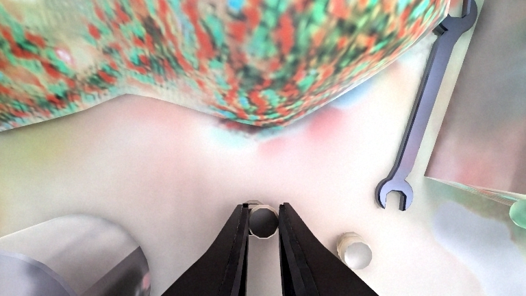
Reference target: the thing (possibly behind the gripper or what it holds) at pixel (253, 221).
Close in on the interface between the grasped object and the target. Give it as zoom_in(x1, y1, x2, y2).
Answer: zoom_in(200, 170, 300, 270)
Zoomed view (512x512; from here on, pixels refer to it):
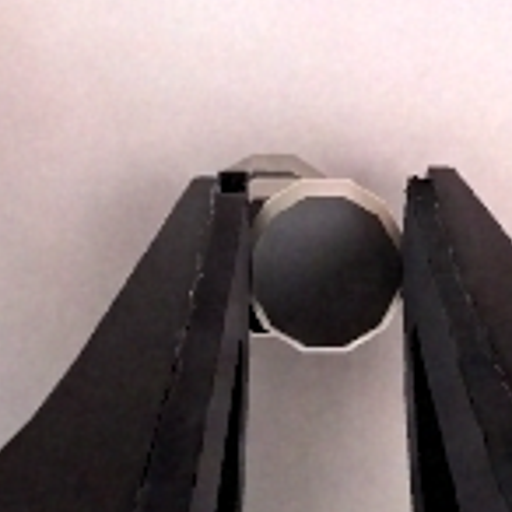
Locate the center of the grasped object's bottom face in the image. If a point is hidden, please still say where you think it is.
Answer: [324, 257]
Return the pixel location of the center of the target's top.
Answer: [274, 264]
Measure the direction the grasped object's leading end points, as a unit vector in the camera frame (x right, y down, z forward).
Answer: [-0.02, 0.08, 1.00]
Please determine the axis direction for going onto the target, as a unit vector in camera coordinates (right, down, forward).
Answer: [-0.02, -0.01, 1.00]
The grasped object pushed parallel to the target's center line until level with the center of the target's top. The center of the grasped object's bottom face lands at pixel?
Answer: [324, 246]
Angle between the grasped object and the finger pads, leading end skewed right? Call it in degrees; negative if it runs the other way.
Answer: 0
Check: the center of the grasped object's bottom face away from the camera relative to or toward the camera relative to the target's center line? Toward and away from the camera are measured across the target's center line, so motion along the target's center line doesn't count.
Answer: Toward
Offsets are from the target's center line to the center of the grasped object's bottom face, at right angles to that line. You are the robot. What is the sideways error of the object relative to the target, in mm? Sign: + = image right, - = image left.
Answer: +5.0 mm
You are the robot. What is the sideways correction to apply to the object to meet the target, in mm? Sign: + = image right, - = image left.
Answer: -5.0 mm
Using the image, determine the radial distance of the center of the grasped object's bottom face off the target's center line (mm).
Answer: 5.4 mm
